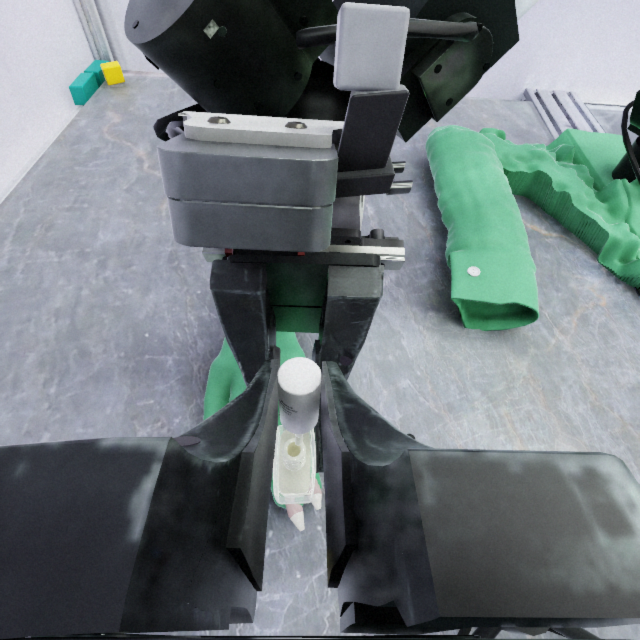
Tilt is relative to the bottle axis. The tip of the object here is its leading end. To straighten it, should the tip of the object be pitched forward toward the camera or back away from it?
The tip should be pitched back away from the camera.
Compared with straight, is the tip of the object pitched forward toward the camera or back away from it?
The tip is pitched forward toward the camera.
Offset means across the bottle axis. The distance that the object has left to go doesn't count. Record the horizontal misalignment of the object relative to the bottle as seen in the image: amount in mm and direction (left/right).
2.3 mm right
